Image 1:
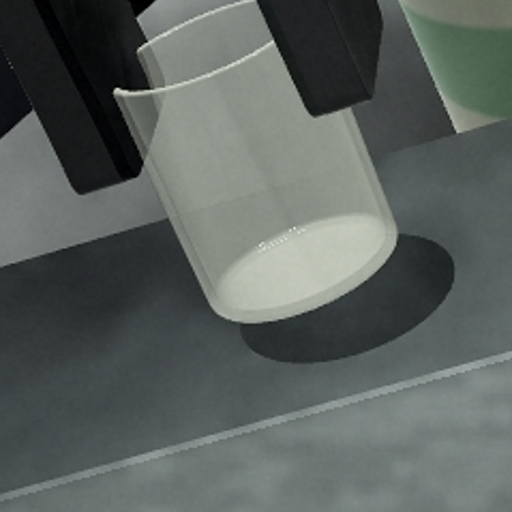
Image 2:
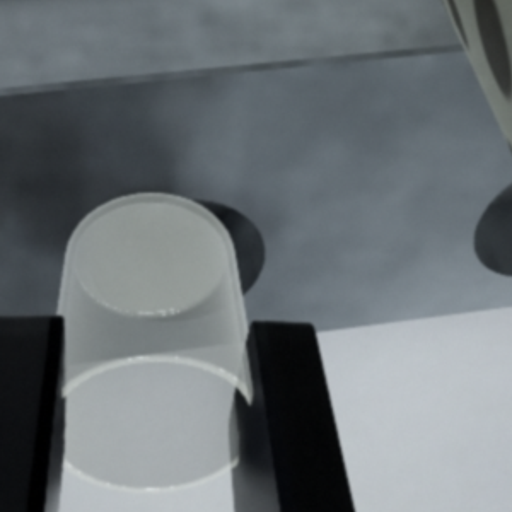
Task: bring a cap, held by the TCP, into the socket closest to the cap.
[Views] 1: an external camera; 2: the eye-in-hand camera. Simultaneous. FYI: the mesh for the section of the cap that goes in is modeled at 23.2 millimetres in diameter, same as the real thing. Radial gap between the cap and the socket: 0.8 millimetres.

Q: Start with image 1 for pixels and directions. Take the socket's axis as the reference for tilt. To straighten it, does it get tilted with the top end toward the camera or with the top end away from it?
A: Top toward
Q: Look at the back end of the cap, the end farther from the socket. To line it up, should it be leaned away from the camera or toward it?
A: Toward it
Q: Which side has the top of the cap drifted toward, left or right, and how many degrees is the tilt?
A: Left, 3°
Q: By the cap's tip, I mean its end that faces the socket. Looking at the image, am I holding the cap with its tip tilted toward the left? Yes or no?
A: No
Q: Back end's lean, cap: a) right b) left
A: b
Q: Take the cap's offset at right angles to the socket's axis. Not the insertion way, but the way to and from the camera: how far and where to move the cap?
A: 5 mm closer to the camera
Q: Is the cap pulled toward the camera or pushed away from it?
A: pushed
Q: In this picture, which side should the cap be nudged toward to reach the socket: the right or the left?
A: It should be nudged toward the right.
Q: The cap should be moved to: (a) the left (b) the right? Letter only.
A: b
